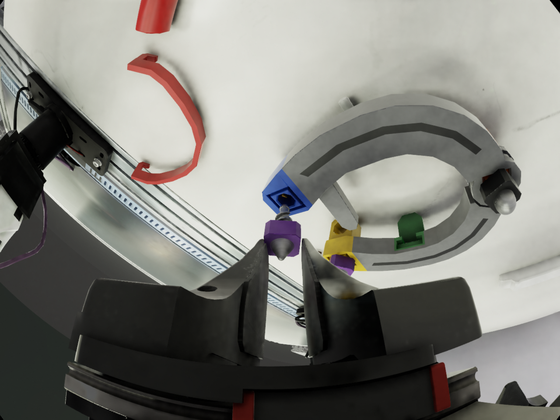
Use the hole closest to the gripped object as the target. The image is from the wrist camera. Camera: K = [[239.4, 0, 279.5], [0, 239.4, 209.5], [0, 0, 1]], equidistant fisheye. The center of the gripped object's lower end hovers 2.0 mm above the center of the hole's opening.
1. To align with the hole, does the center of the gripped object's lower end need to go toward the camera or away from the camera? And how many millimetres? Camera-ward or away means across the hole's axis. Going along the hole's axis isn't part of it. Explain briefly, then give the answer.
Leading end at x=284, y=206, hole at x=285, y=200
Gap along the axis ≈ 2.0 mm
Pushed straight in, it lands at x=285, y=204
Its miss has a component of 3.7 px away from the camera
Scale that way ≈ 0.95 px/mm
Offset = 3.7 / 0.95 = 3.9 mm
Answer: toward, 3.9 mm

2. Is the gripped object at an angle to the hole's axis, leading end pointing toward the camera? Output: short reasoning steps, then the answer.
Leading end at x=284, y=206
30 mm back along its center line: x=282, y=240
If it were straight, that would be at x=271, y=242
The difference has a component of 4.1 px toward the camera
At about 0.86 px/mm, that's 4.1 / 0.86 = 4.8 mm
Its rear end leans asin(4.8 / 30) = 9° that way, so its leading end points away from the camera
Answer: no

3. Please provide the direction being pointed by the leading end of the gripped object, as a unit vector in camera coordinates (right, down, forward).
[0.06, -0.68, 0.73]
